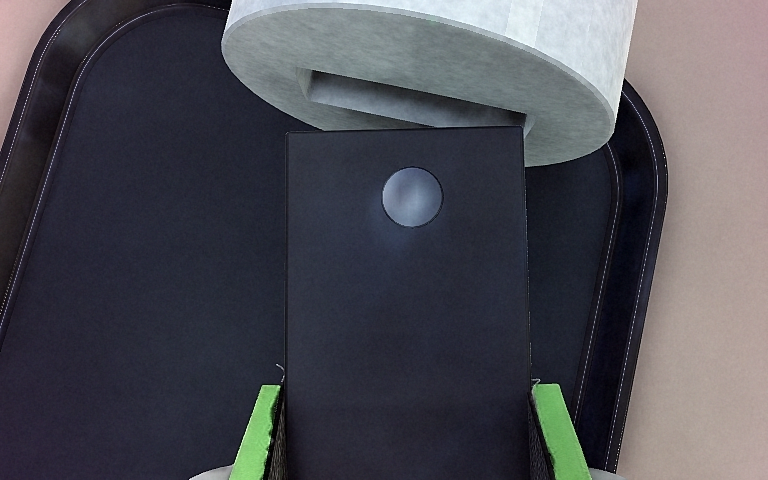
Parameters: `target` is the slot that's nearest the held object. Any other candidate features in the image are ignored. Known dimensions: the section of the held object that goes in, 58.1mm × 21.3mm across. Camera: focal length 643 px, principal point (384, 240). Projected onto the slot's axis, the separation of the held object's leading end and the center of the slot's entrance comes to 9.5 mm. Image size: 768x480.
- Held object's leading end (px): (403, 138)
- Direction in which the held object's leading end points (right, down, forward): [-0.02, -0.99, 0.10]
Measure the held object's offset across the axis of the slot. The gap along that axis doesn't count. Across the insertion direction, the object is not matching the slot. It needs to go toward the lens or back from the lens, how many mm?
Back from the lens, 2.6 mm.
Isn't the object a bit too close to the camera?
Yes
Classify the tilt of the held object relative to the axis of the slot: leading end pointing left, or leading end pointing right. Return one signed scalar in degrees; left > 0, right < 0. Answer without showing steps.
13
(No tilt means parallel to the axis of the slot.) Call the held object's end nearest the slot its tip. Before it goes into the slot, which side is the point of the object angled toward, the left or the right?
It's angled toward the left.
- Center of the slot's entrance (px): (413, 107)
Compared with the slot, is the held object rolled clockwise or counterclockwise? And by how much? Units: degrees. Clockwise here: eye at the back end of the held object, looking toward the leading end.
1 deg counterclockwise
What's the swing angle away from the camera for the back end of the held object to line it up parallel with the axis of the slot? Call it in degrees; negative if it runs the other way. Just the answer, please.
-1
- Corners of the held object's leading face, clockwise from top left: (284, 130), (524, 123), (511, 144), (299, 150)
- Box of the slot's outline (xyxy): [291, 64, 540, 144]
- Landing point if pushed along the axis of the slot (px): (411, 103)
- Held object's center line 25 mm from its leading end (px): (405, 234)
